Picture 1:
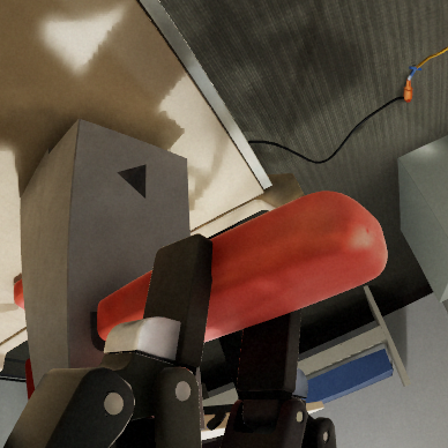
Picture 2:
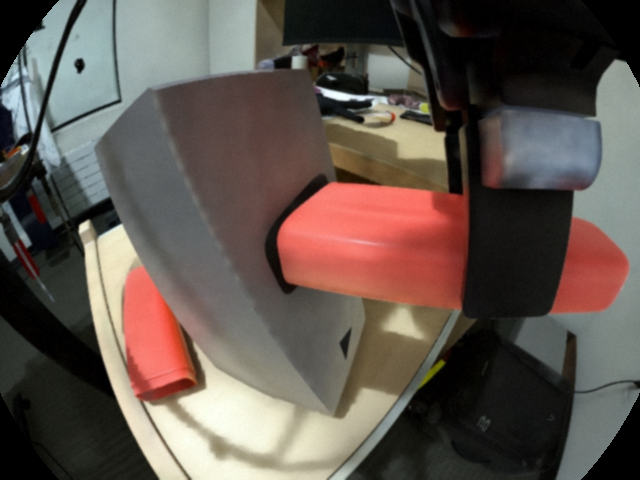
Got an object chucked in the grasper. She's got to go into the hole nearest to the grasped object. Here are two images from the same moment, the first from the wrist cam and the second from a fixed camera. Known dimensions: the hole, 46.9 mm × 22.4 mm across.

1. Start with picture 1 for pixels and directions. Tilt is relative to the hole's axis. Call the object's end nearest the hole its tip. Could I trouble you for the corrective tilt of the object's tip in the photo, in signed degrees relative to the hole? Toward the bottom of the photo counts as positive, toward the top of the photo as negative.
-6.6°

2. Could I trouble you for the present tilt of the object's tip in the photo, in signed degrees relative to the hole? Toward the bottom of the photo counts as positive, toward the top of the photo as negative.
+6.6°

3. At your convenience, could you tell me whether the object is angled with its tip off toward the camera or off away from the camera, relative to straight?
Toward

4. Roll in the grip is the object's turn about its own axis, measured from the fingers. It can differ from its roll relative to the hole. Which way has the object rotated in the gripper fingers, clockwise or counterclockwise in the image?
Counterclockwise

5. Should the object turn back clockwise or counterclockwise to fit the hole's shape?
counterclockwise

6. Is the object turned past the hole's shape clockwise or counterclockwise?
clockwise
